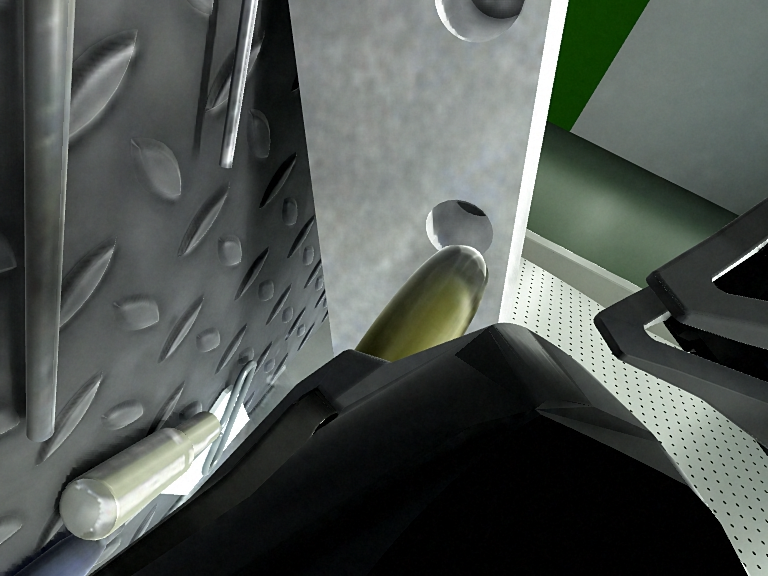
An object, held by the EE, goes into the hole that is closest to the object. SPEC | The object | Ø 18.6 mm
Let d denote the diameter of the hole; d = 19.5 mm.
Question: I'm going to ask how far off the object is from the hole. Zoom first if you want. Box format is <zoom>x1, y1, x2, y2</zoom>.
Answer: <zoom>310, 120, 590, 400</zoom>
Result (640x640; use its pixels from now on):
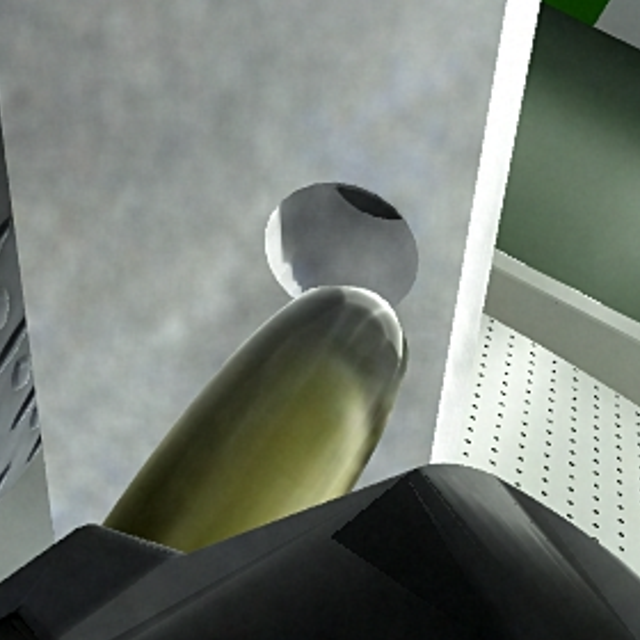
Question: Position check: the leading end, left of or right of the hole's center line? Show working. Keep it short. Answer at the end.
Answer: Leading end at (359, 322), hole at (339, 253)
Gap along the axis ≈ 12.6 mm
Pushed straight in, it lands at (385, 266)
Its miss has a component of 46.6 px right
Scale that way ≈ 8.11 px/mm
Offset = 46.6 / 8.11 = 5.7 mm
Answer: right
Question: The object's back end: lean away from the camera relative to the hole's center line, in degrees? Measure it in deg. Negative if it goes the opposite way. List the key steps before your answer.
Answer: Leading end at (359, 322)
30 mm back along its center line: (238, 494)
If it were straight, that would be at (279, 493)
The difference has a component of 22.4 px away from the camera
At about 6.99 px/mm, that's 22.4 / 6.99 = 3.2 mm
Its back end leans asin(3.2 / 30) = 6° that way, so its leading end points towards the camera
Answer: 6
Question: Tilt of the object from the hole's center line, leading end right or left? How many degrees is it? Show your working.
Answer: Leading end at (359, 322)
30 mm back along its center line: (238, 494)
If it were straight, that would be at (279, 493)
The difference has a component of 36.0 px left
At about 10.31 px/mm, that's 36.0 / 10.31 = 3.5 mm
Its back end leans asin(3.5 / 30) = 7° that way, so its leading end points right
Answer: 7 degrees right
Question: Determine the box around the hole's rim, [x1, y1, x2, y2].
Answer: [265, 182, 418, 319]
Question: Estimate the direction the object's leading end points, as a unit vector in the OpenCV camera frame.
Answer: [0.50, -0.60, 0.62]
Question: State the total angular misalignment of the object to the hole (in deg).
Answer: 9
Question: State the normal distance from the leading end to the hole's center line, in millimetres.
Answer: 5.9
